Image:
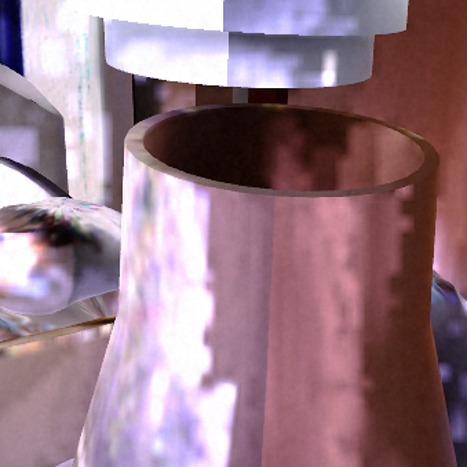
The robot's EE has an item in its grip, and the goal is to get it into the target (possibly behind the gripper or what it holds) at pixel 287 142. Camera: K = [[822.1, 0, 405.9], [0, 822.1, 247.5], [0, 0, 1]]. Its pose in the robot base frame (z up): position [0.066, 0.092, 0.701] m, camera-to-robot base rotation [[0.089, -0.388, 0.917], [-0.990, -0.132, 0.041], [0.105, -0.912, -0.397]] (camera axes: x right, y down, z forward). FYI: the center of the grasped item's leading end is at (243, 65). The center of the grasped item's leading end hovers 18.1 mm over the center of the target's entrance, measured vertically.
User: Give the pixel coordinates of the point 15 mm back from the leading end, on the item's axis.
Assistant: (243, 4)

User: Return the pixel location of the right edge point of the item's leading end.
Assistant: (371, 72)

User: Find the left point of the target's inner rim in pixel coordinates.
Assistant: (142, 134)

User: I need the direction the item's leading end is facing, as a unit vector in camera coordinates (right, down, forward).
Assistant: [-0.08, 0.94, 0.34]

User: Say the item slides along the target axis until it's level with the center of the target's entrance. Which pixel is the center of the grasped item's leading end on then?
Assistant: (241, 133)

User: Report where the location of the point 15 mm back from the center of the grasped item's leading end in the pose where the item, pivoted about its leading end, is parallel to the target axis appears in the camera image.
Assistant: (244, 4)

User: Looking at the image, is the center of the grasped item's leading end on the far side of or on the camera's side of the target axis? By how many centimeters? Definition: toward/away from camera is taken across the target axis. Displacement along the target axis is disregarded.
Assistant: far side, 0.6 cm

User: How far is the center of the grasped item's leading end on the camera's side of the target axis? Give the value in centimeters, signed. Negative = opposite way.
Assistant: -0.6

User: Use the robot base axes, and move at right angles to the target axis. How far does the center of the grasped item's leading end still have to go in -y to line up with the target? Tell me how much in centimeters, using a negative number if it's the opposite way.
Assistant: 1.3

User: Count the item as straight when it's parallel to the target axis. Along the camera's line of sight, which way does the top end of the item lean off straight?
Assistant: Away from the camera

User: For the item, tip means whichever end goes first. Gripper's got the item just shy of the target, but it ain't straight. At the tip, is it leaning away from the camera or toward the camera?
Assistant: Toward

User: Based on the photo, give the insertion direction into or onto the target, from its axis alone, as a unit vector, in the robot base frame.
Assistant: [0.00, 0.00, -1.00]

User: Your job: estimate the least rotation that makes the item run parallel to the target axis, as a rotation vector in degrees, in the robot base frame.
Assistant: [2, -3, 0]

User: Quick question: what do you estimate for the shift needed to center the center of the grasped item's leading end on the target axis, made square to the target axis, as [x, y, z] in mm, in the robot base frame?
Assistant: [-3.1, -13.1, 0.0]

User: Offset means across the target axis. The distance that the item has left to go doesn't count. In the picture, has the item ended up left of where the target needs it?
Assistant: Yes

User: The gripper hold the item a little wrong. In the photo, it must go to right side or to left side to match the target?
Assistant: Right side

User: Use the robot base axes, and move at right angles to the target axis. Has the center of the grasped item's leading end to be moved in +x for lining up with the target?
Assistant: no

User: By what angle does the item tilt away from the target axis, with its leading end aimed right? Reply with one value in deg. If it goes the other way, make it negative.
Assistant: 1
